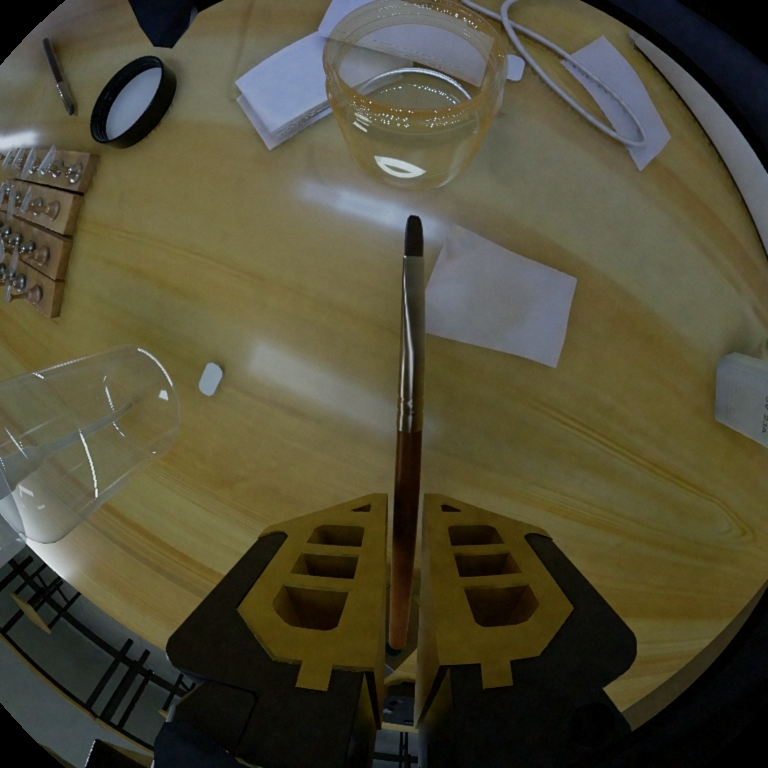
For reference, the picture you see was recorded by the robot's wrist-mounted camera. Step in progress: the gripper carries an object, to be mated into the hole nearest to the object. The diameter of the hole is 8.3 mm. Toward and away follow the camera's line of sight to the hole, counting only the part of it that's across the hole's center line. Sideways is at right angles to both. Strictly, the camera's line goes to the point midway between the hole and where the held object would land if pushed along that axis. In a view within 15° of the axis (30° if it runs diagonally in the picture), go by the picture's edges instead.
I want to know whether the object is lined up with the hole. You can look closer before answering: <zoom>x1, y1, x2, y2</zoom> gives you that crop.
<zoom>340, 590, 440, 690</zoom>
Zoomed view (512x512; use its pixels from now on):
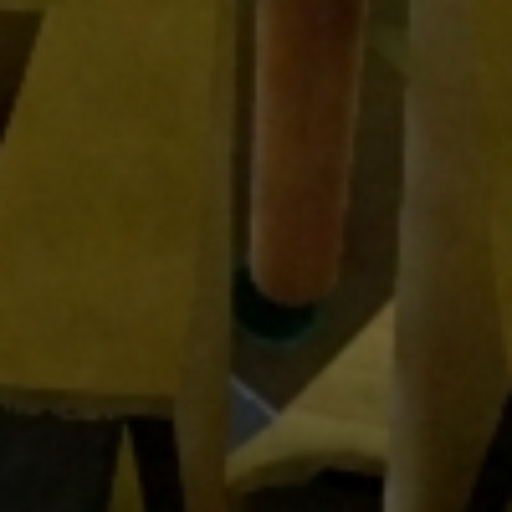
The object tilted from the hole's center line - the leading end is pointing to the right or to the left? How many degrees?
right, 17 deg
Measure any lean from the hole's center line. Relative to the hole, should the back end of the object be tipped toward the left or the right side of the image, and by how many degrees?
Toward the right side, 17 degrees
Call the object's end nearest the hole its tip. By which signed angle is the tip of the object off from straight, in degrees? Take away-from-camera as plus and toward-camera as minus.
+19°
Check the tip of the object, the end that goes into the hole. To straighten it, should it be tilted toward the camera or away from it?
Toward the camera
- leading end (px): (293,278)
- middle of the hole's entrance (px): (270,300)
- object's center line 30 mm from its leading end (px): (305,103)
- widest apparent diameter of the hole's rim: 95 px
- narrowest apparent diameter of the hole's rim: 73 px
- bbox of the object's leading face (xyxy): [252, 245, 334, 311]
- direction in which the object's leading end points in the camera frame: [0.00, 0.94, 0.35]
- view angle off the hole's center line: 39 deg
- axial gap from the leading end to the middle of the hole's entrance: 4.7 mm
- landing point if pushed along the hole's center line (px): (268,301)
